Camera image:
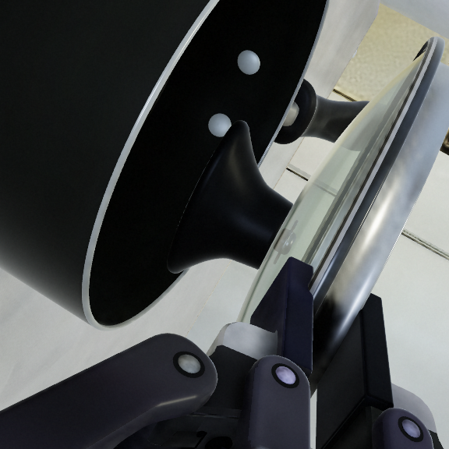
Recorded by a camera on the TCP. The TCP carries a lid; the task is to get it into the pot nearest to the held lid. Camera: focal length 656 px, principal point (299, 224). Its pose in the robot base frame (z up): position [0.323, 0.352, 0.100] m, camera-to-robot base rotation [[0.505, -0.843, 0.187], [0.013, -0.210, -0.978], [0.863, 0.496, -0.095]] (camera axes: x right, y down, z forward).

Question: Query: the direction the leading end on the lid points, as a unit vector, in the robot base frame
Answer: [-0.05, 0.08, -1.00]
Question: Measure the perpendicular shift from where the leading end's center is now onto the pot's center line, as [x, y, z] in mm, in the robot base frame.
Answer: [24.0, -1.3, 0.0]
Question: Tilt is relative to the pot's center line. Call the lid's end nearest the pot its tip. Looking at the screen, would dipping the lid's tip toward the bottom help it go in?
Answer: No
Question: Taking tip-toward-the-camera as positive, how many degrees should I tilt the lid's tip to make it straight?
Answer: -5 degrees
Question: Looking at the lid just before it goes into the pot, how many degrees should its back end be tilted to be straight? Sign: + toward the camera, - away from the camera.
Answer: +5°
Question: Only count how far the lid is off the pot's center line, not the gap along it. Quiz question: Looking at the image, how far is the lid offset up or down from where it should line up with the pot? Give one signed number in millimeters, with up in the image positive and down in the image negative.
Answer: -23 mm
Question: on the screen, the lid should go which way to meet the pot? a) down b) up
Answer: b
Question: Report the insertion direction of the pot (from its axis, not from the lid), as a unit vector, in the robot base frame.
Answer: [0.00, 0.00, -1.00]
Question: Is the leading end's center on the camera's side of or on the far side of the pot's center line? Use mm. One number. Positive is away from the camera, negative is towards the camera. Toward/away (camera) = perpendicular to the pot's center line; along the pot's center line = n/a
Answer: -6
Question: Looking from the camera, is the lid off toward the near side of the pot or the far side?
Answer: Near side
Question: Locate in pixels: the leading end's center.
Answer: (195, 193)
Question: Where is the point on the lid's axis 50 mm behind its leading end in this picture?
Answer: (318, 259)
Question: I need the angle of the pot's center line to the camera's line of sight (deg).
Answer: 75°
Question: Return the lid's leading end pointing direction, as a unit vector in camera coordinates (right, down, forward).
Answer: [-0.88, -0.47, 0.00]
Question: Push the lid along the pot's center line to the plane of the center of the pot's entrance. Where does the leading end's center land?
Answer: (192, 191)
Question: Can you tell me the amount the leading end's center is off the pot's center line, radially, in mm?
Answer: 24 mm
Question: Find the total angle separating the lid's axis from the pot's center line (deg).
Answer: 6°
